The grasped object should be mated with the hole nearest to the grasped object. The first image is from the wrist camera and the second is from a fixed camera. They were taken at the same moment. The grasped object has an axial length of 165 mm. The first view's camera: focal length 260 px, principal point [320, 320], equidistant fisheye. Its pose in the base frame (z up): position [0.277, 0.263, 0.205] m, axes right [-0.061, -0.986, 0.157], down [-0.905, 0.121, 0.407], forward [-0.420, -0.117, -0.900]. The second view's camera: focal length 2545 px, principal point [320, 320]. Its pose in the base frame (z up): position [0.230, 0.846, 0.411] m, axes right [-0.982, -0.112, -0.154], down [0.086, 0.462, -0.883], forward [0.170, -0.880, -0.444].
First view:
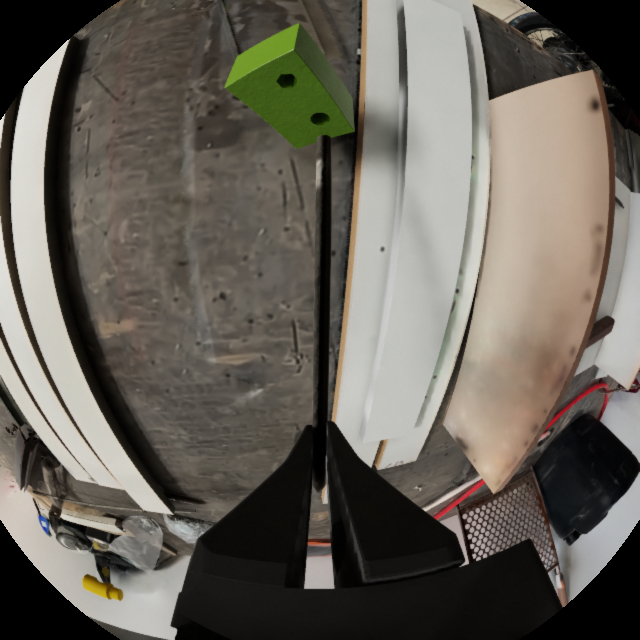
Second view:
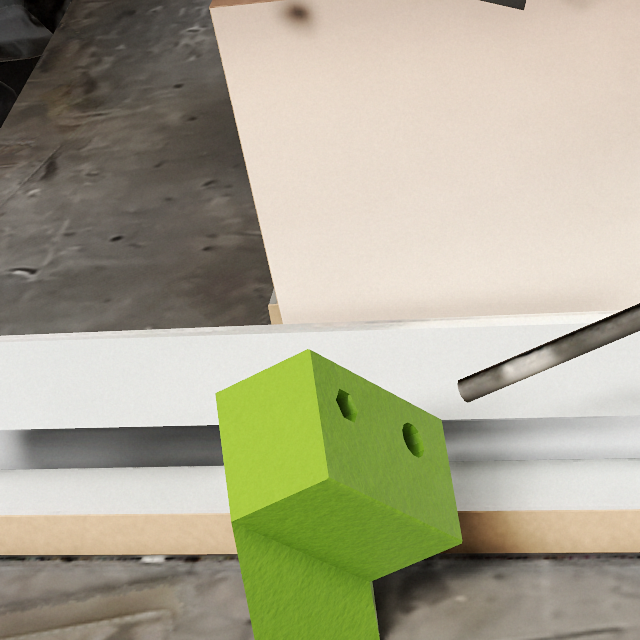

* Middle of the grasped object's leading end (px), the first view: [324, 139]
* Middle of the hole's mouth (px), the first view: [320, 119]
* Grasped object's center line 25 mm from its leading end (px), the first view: [323, 181]
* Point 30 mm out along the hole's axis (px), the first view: [318, 160]
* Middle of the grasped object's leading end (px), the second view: [464, 391]
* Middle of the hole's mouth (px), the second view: [413, 439]
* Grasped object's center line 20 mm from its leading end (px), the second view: [526, 364]
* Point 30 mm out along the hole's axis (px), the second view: [502, 399]
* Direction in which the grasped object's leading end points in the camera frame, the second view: [-0.81, 0.37, 0.45]
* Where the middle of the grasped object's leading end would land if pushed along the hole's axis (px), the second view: [401, 419]
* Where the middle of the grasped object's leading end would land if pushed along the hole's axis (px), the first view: [324, 111]
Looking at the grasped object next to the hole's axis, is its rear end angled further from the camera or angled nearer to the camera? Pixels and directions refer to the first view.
Further
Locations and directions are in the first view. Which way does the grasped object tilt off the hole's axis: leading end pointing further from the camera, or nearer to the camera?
Nearer
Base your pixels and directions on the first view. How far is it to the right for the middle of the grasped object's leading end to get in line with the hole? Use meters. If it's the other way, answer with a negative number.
-0.002
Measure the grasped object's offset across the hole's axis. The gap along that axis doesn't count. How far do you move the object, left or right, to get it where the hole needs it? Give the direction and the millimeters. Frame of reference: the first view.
2 mm left
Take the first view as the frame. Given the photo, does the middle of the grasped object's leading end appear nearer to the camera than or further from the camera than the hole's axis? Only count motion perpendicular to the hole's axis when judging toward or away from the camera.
Nearer
